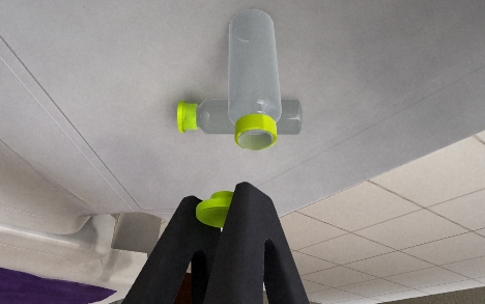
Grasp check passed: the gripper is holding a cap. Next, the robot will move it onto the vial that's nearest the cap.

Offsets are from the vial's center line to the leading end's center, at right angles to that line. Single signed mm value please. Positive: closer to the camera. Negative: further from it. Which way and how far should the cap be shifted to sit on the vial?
-3

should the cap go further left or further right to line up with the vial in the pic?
further right

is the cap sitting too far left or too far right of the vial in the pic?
too far left
